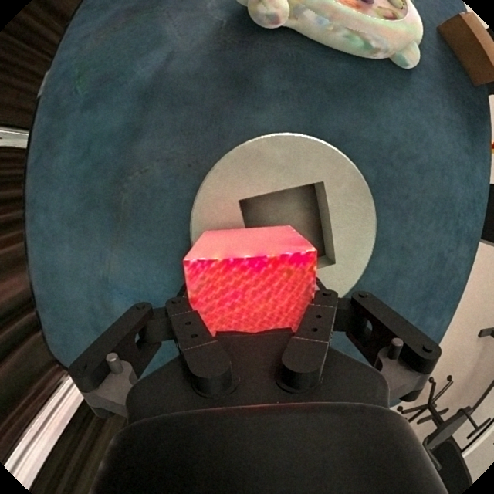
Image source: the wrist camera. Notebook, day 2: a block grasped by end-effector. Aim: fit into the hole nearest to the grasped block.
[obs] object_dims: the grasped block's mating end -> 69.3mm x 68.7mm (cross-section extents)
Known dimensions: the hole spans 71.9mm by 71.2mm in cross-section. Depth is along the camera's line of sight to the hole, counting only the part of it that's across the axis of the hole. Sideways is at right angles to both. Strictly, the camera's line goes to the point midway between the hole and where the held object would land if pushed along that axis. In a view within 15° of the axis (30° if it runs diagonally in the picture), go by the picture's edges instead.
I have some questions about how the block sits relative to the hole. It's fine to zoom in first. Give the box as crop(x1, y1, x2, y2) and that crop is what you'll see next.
crop(90, 150, 390, 450)
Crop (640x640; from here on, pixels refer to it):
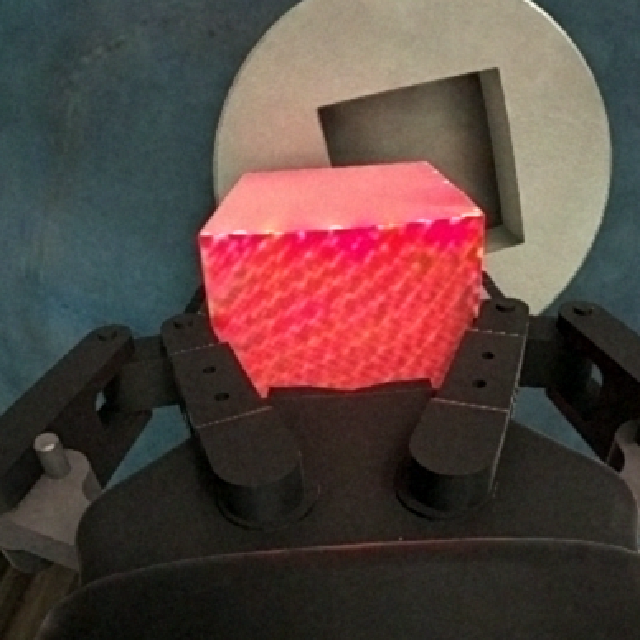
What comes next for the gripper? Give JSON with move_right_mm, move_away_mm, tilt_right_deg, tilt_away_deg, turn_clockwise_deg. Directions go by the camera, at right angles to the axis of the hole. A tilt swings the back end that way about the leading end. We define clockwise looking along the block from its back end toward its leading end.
{"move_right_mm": 41.8, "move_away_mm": -14.2, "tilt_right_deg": 1, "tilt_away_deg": 0, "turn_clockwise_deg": -10}
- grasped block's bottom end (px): [340, 255]
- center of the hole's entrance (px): [428, 179]
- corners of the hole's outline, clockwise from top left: [312, 107], [498, 67], [526, 244], [357, 286]
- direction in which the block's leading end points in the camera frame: [-0.01, -0.26, 0.97]
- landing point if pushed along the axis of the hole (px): [340, 254]
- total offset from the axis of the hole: 44 mm
